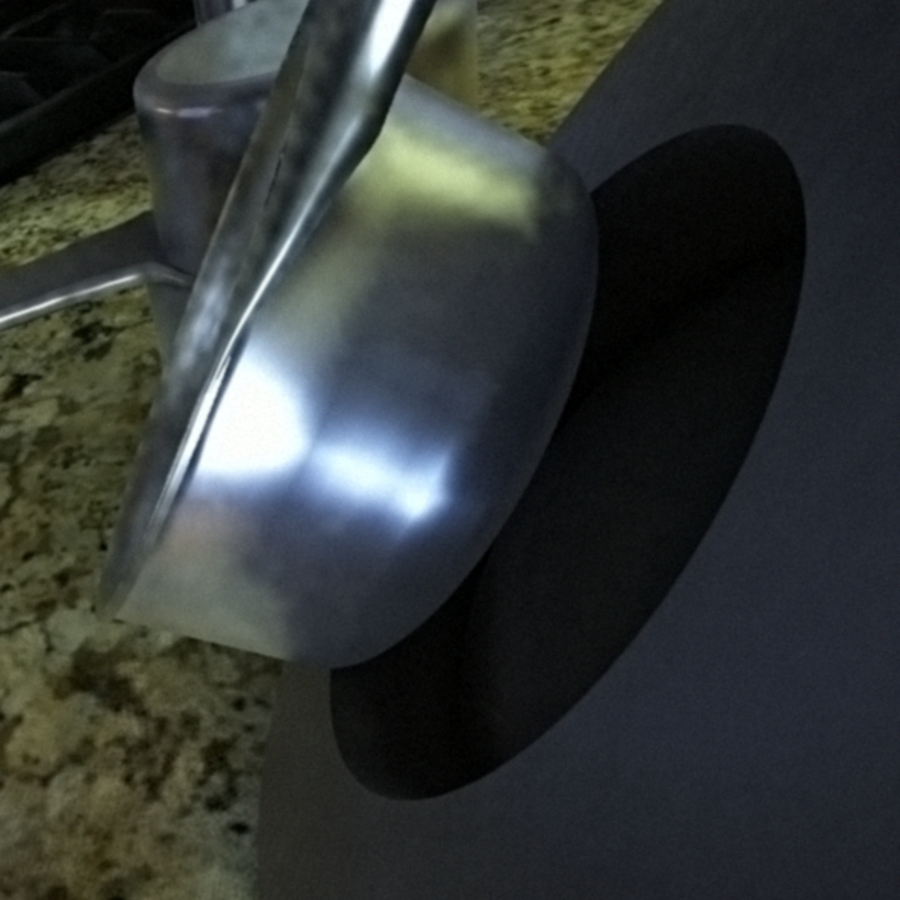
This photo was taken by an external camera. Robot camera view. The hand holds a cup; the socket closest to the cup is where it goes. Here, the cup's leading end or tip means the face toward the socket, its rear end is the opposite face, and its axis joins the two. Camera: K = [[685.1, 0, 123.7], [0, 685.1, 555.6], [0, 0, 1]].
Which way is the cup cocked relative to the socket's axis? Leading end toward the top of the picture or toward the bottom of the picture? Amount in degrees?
1° up

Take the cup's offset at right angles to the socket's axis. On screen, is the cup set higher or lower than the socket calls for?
higher

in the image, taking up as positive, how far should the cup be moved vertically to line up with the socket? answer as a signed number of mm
-2 mm

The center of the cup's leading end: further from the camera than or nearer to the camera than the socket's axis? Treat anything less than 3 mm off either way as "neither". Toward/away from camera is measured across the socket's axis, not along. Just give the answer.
Further

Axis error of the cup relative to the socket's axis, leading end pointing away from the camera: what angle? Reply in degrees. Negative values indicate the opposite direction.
7

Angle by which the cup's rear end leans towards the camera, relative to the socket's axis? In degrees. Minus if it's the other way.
7
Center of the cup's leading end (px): (405, 434)
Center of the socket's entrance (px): (476, 484)
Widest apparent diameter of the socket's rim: 765 px
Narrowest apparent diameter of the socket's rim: 307 px
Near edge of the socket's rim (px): (680, 574)
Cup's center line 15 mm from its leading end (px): (277, 387)
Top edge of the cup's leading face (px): (527, 172)
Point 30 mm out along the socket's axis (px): (191, 373)
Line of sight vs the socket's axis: 69°
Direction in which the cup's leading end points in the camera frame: [0.95, 0.32, 0.08]
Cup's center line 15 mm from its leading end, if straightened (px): (276, 383)
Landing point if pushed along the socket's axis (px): (459, 455)
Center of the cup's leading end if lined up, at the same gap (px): (416, 461)
